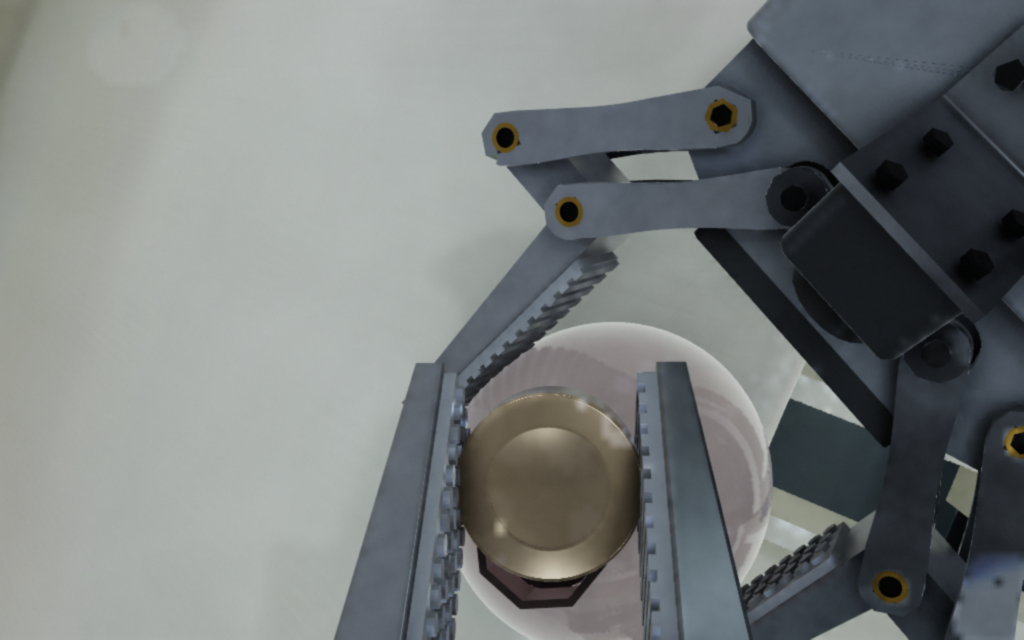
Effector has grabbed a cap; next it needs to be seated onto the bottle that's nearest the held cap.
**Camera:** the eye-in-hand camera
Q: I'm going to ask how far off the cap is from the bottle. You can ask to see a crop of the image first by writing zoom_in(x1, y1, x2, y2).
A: zoom_in(300, 120, 820, 640)
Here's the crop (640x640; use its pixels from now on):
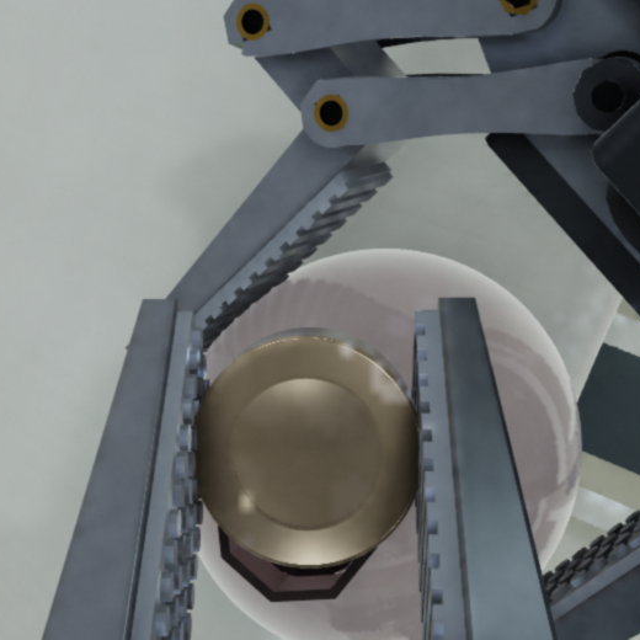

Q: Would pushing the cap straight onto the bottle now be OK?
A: Not yet. Swing the cap's back end 9 degrees left and 2 degrees toward the top of the picture, pivoting on its leading end. Move the cap 2.9 mm left and 12.2 mm toward the bottom of the picture. Then slide it straight on.

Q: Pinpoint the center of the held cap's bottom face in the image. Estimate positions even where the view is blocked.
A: (311, 433)

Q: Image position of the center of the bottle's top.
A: (294, 519)

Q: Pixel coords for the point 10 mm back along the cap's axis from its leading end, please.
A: (307, 446)

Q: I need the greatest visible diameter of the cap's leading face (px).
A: 216

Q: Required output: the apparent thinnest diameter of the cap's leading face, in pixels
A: 211

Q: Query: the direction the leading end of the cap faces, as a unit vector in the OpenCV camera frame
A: [0.08, 0.00, 1.00]

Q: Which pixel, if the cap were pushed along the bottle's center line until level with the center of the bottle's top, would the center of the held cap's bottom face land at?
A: (315, 431)

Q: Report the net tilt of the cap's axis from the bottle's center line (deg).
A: 10
